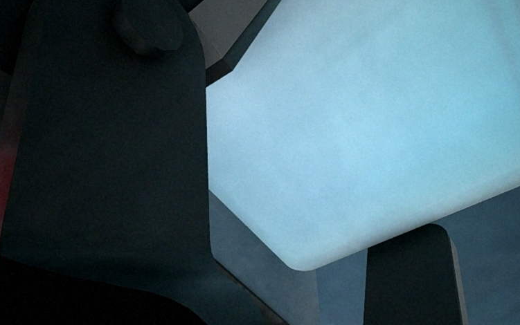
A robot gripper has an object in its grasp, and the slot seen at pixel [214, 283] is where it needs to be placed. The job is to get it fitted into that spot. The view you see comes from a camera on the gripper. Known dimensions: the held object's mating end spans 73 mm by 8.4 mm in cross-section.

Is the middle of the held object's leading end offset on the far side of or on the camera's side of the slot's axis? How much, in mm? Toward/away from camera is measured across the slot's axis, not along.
camera's side, 2.1 mm
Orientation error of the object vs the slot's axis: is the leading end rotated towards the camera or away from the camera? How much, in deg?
0°
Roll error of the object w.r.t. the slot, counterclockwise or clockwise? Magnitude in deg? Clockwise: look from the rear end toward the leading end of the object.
counterclockwise, 1°
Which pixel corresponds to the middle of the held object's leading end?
[227, 203]
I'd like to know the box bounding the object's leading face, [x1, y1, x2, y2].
[138, 117, 293, 269]
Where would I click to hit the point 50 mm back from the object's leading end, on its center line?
[394, 109]
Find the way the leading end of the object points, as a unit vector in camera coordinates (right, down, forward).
[-0.80, 0.48, 0.37]
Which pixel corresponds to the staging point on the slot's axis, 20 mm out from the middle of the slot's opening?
[268, 259]
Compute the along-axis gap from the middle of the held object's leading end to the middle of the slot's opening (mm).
16.9 mm
